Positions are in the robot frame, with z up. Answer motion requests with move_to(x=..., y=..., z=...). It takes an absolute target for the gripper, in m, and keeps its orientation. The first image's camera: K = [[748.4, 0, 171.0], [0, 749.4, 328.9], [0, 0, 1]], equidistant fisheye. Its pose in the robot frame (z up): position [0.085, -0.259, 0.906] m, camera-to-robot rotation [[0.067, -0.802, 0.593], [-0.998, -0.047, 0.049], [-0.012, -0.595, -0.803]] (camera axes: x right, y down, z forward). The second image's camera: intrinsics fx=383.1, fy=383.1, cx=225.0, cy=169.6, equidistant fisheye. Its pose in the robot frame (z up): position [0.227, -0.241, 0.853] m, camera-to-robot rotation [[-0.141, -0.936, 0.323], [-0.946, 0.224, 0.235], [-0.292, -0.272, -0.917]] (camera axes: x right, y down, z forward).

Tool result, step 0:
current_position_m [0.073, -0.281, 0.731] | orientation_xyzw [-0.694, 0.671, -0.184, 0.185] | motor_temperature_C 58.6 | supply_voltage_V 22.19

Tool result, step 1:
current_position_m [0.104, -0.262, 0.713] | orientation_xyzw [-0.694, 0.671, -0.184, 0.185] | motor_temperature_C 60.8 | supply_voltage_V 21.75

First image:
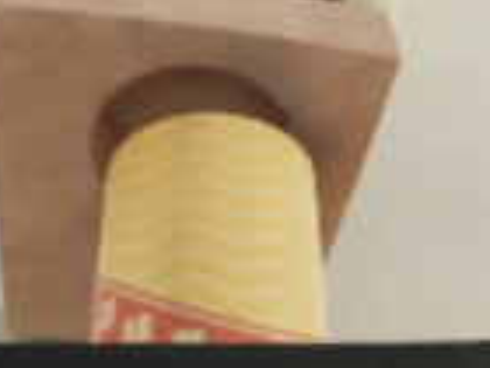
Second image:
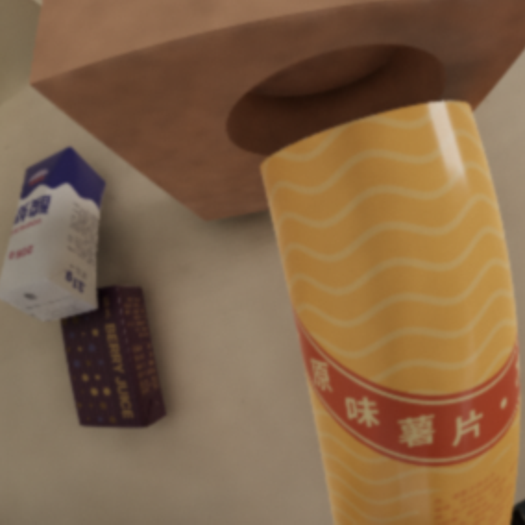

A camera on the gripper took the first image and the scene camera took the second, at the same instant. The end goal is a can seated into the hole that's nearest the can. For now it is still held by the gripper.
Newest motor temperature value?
60.8 C
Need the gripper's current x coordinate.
0.104 m
